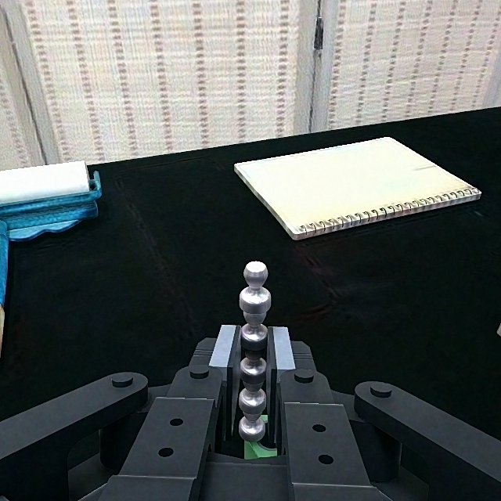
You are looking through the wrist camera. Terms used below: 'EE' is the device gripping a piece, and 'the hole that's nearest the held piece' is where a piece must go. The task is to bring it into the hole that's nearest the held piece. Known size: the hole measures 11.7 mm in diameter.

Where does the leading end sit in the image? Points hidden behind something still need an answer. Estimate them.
(251, 431)

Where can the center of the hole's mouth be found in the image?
(271, 435)

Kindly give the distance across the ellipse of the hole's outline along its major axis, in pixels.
28 px

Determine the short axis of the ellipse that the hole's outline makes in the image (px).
26 px

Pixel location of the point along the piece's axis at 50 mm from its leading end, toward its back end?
(254, 335)

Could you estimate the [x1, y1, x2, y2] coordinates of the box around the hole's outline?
[257, 422, 285, 448]

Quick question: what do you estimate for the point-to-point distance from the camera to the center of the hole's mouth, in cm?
19.7 cm

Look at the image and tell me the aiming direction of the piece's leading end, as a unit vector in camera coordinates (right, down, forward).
[-0.02, 0.88, 0.48]

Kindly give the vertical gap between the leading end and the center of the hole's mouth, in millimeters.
2.5 mm

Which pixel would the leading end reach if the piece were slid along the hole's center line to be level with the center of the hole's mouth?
(251, 435)

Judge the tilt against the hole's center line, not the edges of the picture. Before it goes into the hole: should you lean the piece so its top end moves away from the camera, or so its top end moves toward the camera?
toward

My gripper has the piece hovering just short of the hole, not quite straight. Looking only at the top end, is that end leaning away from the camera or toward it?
Away from the camera.

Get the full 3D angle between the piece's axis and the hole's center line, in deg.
7°
